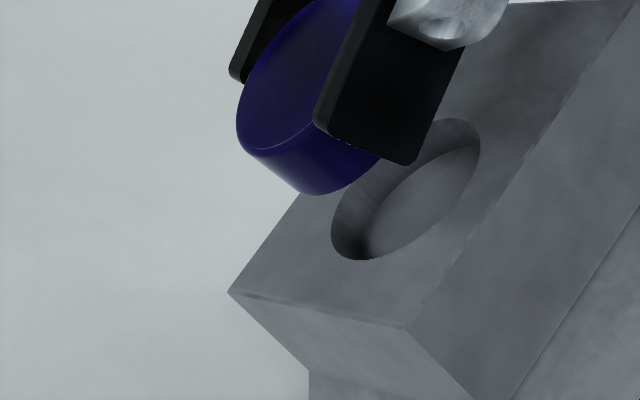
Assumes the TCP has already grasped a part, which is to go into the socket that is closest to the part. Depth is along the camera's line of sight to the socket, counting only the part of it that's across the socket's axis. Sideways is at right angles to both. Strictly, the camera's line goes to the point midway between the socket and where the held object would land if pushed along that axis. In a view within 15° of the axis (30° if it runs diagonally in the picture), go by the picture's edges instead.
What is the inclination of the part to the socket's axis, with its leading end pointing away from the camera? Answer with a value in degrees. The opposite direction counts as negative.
3

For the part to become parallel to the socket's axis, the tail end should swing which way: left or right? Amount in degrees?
right, 9°

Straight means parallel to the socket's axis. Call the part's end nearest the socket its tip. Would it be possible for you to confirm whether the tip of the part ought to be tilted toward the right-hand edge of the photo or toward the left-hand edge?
It ought to be tilted toward the left-hand edge.

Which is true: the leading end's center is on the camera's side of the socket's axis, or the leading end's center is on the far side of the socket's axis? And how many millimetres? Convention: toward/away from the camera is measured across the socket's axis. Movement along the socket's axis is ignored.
camera's side, 23.9 mm
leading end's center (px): (355, 113)
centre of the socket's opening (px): (403, 188)
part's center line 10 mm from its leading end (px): (320, 87)
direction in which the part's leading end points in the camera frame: [0.72, 0.51, 0.48]
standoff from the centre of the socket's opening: 33.2 mm
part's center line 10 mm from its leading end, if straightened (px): (325, 80)
